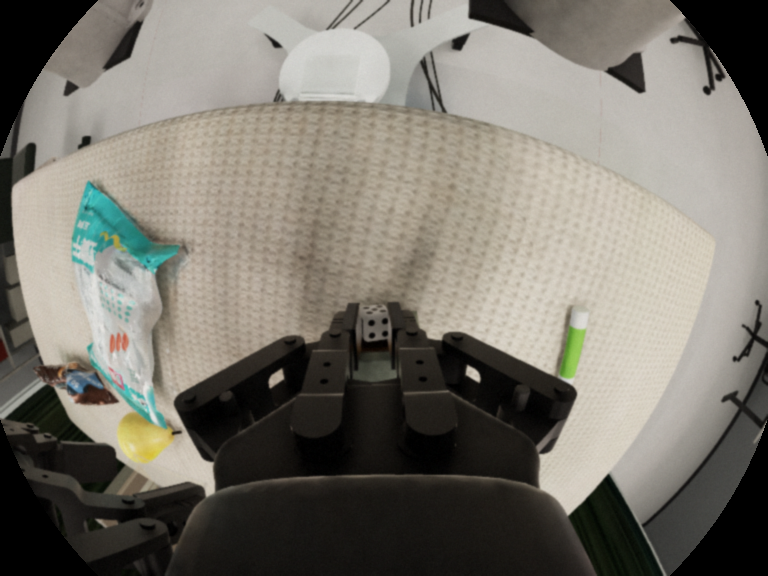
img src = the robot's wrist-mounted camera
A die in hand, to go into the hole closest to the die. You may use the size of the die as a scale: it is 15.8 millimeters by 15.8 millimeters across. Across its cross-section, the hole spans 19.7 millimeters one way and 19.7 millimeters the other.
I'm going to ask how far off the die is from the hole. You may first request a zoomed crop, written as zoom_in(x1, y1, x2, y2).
zoom_in(330, 280, 430, 380)
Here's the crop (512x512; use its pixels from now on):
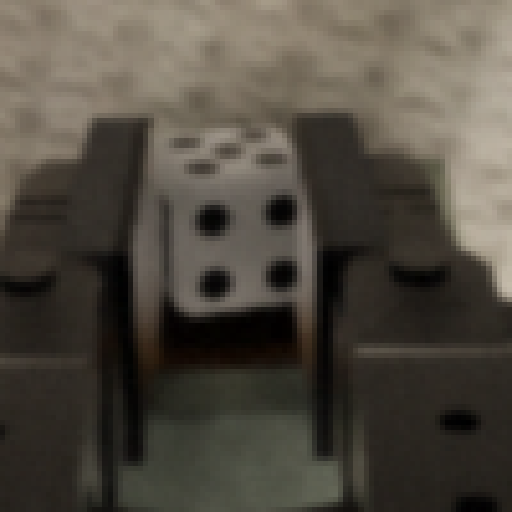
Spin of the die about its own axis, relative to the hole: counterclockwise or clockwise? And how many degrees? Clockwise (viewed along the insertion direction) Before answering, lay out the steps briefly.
Across its leading end, its midline runs from (163, 291) to (298, 273)
Matched to the hole, that would run from (162, 281) to (301, 283)
So it's rolled about 18° counterclockwise
=> counterclockwise, 18 deg
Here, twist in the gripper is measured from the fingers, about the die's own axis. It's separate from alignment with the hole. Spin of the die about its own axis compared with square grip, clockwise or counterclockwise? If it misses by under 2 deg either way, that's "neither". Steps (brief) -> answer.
Across its leading end, its midline runs from (163, 291) to (298, 273)
Square in the fingers, that would run from (162, 284) to (301, 281)
So it's rolled about 14° counterclockwise
=> counterclockwise
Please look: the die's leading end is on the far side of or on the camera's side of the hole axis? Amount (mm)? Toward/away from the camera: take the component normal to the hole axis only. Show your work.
Leading end at (231, 282), hole at (231, 317)
Gap along the axis ≈ 4.1 mm
Pushed straight in, it lands at (235, 315)
Its miss has a component of 1.8 px away from the camera
Scale that way ≈ 4.22 px/mm
Offset = 1.8 / 4.22 = 0.4 mm
=> far side, 0.4 mm
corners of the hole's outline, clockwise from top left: (154, 281), (320, 273), (317, 357), (133, 365)
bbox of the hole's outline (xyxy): [133, 273, 320, 365]
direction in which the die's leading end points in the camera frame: [0.01, 0.95, 0.30]
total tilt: 4 deg
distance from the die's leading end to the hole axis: 0.6 mm
